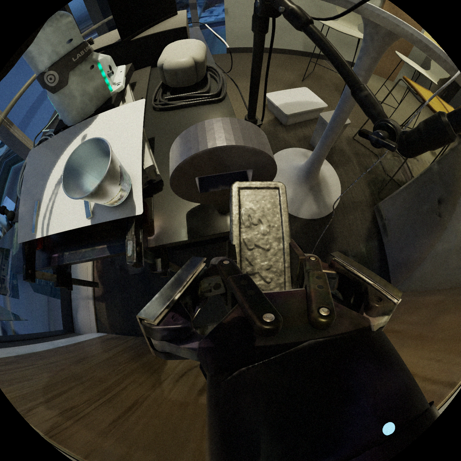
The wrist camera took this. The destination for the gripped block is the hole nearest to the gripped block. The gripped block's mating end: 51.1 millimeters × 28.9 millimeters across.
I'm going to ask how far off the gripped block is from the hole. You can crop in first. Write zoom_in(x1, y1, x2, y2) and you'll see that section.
zoom_in(150, 90, 360, 300)
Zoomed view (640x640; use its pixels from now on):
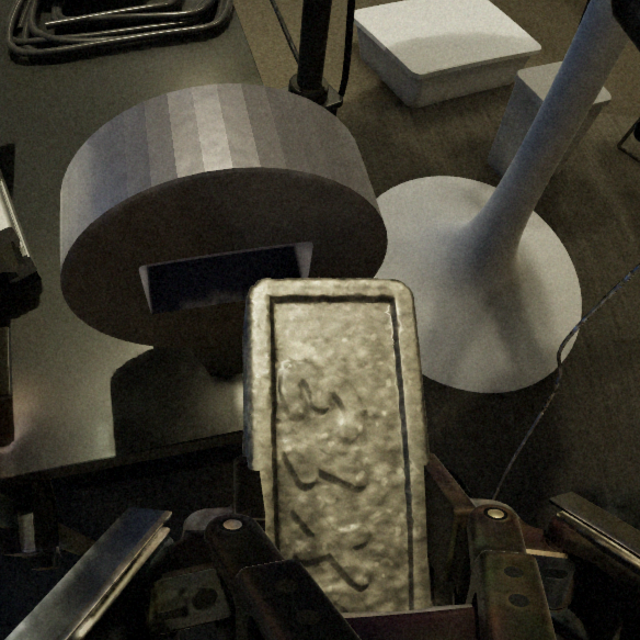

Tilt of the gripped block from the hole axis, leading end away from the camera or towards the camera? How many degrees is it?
4.3° towards

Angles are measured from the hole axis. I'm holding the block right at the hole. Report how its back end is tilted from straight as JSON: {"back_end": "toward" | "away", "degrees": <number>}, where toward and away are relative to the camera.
{"back_end": "away", "degrees": 4.3}

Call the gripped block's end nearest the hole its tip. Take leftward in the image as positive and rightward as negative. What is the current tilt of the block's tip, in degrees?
-8.4°

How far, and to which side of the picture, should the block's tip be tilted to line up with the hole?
8.4° to the left

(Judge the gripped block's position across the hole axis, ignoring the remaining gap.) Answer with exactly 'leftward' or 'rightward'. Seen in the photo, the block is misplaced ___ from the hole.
rightward

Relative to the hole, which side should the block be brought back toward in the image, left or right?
Left
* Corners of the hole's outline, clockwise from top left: (135, 266), (314, 240), (305, 292), (151, 314)
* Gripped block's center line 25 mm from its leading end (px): (329, 368)
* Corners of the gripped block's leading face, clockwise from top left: (256, 273), (403, 275), (381, 310), (252, 309)
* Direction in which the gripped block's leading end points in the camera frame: [-0.02, -0.98, 0.18]
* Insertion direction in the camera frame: [-0.15, -0.95, 0.27]
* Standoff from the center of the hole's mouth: 11.9 mm
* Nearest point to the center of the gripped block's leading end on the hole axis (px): (232, 310)
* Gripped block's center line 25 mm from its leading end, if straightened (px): (341, 365)
